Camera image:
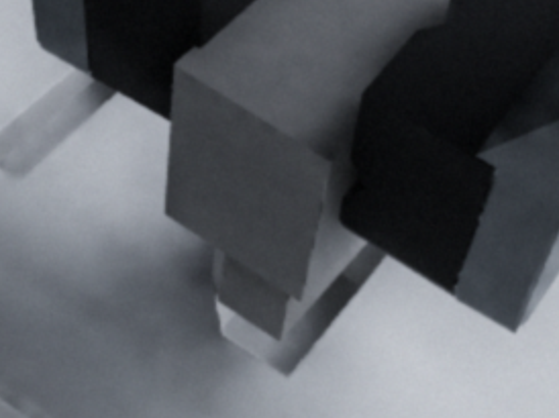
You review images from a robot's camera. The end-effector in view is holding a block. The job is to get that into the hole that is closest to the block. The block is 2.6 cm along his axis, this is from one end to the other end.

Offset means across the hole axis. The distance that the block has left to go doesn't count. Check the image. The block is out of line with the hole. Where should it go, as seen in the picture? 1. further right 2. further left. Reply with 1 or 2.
1
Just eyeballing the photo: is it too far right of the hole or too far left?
It's too far left.
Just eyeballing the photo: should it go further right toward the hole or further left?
It should go further right.
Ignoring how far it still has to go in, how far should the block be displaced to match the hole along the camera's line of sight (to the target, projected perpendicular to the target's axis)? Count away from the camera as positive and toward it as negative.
+1.3 mm
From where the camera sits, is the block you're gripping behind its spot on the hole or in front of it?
In front
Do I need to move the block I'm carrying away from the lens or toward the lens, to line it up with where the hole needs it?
I need to move it away from the lens.
